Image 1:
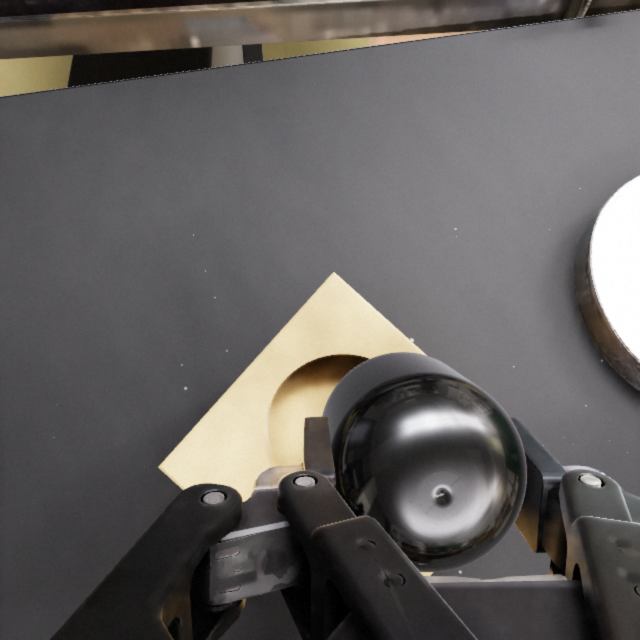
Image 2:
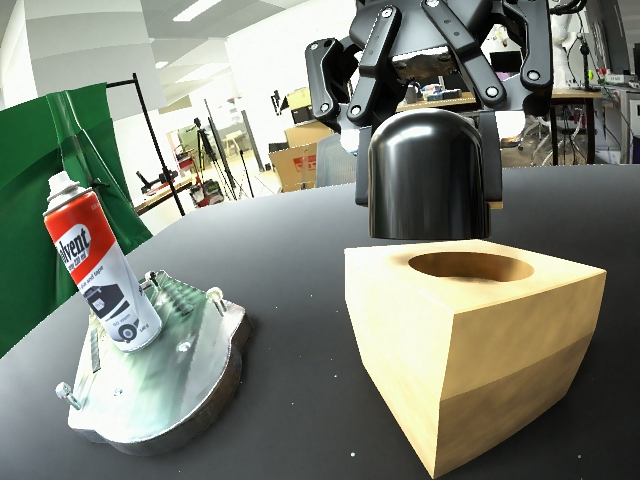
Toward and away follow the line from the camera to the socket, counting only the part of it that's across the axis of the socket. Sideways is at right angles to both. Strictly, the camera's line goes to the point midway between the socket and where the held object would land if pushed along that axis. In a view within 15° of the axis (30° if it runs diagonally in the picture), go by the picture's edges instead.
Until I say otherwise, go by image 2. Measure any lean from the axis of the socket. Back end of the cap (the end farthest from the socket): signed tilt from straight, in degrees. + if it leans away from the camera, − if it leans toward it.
4°
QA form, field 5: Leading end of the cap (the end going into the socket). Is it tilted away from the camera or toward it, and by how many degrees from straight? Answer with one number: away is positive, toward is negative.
-4°
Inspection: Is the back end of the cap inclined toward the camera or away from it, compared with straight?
The back end is inclined 4° away from the camera.
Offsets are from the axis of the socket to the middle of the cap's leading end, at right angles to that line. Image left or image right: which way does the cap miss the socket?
Image left
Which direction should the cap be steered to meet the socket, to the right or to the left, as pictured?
It should be steered to the right.
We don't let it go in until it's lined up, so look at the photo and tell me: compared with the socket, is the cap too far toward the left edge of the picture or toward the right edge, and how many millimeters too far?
Toward the left edge, 18.8 mm
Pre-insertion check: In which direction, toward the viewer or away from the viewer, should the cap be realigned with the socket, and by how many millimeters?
Toward the viewer, 0.9 mm
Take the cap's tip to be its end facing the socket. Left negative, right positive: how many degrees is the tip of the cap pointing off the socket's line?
2°
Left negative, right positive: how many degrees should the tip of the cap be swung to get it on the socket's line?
-2°
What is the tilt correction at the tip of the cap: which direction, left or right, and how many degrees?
Left, 2°
